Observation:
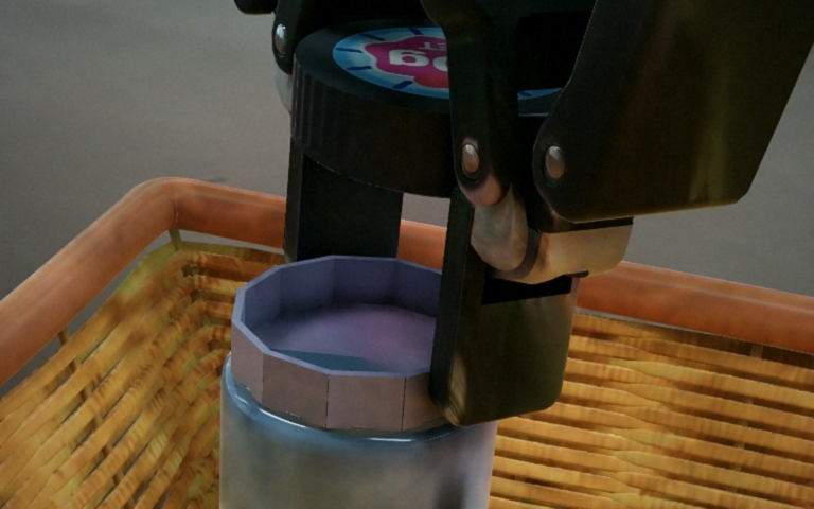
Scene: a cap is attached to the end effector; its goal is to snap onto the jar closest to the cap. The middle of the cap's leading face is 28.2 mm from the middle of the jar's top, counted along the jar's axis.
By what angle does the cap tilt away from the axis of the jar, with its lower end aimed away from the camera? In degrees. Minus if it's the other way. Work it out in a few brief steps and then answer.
If it were straight, the cap would be seen about 71° from end-on
It's seen about 70° from end-on
Its upper end leans 71 - 70 = 1° toward the camera, so its lower end points away from the camera
Final answer: +1
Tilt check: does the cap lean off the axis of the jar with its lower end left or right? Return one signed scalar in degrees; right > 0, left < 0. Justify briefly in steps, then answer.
Lower end at (445, 139)
10 mm back along its center line: (451, 82)
If it were straight, that would be at (450, 82)
The difference has a component of 0.8 px right
At about 6.09 px/mm, that's 0.8 / 6.09 = 0.1 mm
Its upper end leans asin(0.1 / 10) = 1° that way, so its lower end points left
Final answer: -1
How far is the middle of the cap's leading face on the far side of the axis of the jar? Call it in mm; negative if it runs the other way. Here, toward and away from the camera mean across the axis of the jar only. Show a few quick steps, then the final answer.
Lower end at (445, 139), jar at (365, 310)
Gap along the axis ≈ 28.2 mm
Pushed straight on, it lands at (431, 290)
Its miss has a component of 24.5 px away from the camera
Scale that way ≈ 2.58 px/mm
Offset = 24.5 / 2.58 = 9.5 mm
Final answer: +9.5
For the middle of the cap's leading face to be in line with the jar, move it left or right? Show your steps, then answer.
Lower end at (445, 139), jar at (365, 310)
Gap along the axis ≈ 28.2 mm
Pushed straight on, it lands at (431, 290)
Its miss has a component of 64.2 px right
Scale that way ≈ 5.77 px/mm
Offset = 64.2 / 5.77 = 11.1 mm
Final answer: left
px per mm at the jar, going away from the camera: 2.7
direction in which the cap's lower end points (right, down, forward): [-0.09, 0.90, 0.43]
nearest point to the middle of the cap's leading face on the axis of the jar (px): (376, 153)
